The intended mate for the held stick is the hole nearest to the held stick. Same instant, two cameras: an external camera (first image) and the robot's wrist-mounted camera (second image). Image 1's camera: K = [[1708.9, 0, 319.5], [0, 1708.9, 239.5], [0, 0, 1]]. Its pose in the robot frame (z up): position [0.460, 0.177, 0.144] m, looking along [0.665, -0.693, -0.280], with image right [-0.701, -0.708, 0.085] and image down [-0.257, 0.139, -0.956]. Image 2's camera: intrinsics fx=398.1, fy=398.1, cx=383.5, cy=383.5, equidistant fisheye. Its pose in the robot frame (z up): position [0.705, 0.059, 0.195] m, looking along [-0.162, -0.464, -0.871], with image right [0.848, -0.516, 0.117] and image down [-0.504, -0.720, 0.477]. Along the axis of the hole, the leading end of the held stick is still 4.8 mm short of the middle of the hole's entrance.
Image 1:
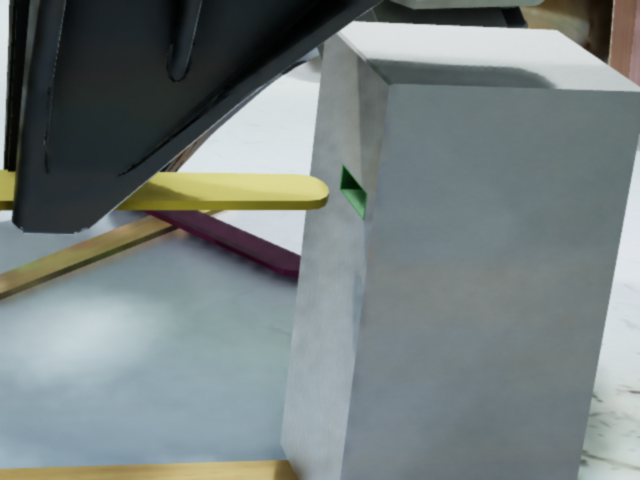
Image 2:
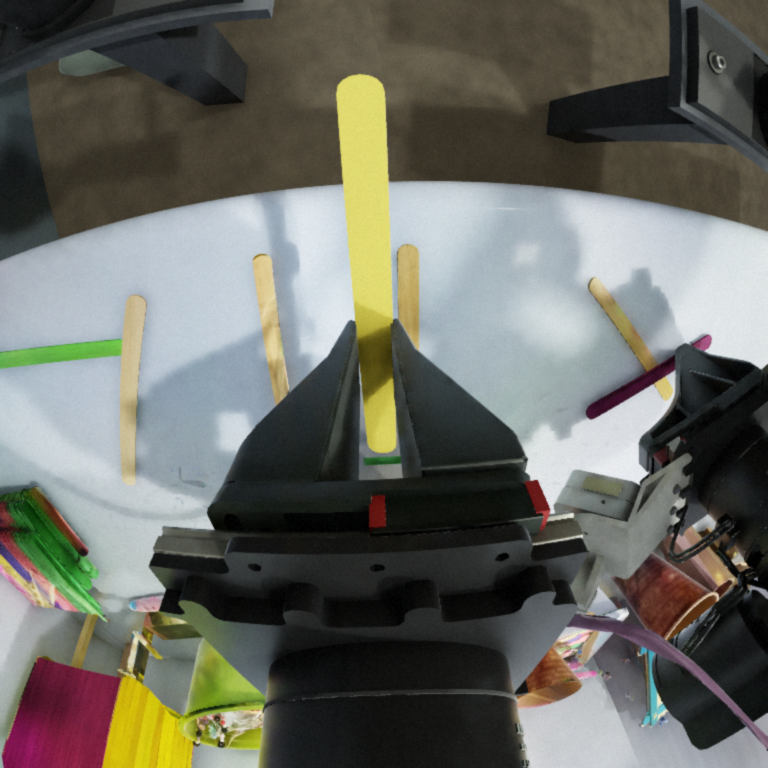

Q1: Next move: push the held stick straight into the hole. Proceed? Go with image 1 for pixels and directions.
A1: No. Turn the held stick 4° anticlockwise, as seen from its back end. Then slide it straight in.
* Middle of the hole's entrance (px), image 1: (353,191)
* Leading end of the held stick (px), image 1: (327,191)
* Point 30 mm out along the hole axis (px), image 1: (188,189)
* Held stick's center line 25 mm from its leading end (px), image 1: (190,190)
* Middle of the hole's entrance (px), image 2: (383,460)
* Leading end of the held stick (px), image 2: (383,451)
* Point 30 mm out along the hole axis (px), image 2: (380,399)
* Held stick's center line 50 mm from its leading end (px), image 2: (375,338)
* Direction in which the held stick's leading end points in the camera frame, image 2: [0.05, 0.87, 0.48]
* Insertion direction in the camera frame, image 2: [0.03, 0.88, 0.48]
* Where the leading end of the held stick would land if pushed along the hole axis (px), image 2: (383,460)
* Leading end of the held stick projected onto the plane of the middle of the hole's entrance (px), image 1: (353,191)
